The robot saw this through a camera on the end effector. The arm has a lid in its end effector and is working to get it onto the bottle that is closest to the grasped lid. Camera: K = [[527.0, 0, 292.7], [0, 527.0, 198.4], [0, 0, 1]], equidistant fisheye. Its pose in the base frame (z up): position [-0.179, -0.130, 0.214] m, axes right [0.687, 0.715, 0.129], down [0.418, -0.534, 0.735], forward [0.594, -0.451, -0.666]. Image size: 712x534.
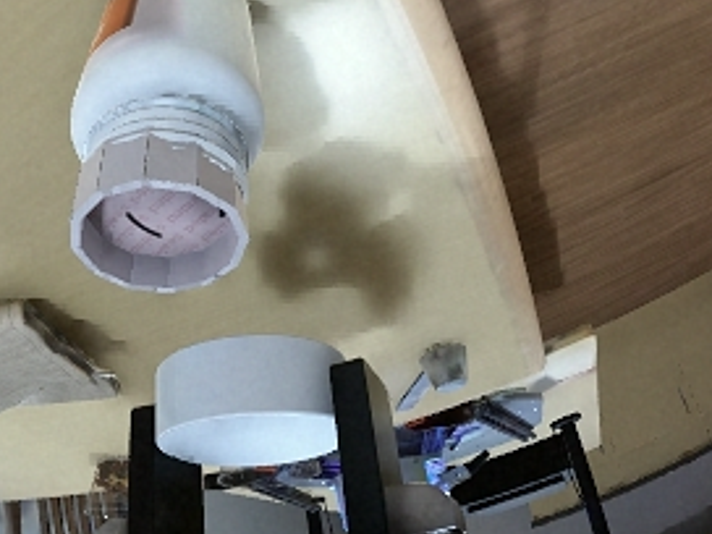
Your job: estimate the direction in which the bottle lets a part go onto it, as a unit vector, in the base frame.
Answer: [0.00, 0.00, -1.00]
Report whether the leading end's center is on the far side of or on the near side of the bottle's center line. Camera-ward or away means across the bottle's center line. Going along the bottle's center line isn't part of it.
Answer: Far side
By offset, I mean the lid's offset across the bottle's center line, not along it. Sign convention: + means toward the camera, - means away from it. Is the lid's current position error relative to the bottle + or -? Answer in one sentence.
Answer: The error is -.
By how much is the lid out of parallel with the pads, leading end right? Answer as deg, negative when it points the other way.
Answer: 0
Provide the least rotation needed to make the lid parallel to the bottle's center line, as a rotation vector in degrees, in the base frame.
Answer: [-1, 1, 0]
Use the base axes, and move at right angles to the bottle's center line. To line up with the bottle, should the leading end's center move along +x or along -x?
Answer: -x
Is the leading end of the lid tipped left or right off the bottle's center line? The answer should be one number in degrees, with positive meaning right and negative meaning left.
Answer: 1
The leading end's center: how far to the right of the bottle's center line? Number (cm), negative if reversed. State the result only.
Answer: 1.95
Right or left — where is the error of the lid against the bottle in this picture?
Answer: Right
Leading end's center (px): (252, 376)
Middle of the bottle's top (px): (158, 244)
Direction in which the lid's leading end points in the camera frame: [-0.10, -0.74, 0.66]
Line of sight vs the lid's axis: 68°
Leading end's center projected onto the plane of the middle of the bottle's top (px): (245, 305)
